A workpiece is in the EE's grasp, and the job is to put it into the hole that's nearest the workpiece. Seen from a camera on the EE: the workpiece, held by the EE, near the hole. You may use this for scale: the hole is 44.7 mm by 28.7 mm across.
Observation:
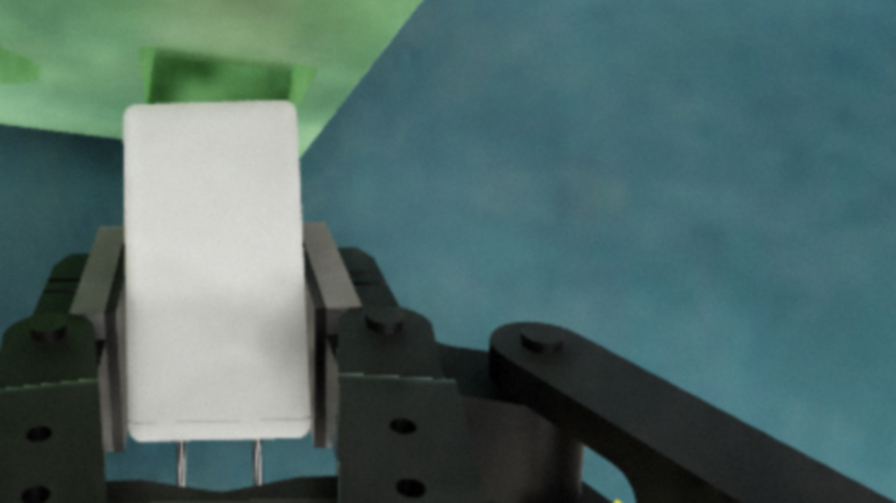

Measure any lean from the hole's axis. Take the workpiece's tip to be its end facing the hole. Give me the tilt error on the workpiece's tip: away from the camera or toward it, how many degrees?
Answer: Toward the camera, 4.3°
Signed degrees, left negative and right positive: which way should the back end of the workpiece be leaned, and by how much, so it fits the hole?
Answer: -8.6°
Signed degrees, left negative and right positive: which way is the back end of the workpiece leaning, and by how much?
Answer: +8.6°
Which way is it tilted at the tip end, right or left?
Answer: left
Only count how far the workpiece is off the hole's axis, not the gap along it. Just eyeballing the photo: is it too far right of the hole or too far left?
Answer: It's too far left.
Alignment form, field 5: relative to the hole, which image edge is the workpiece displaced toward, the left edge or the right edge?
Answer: Left edge
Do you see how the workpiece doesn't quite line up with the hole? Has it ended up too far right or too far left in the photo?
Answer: It's ended up too far left.
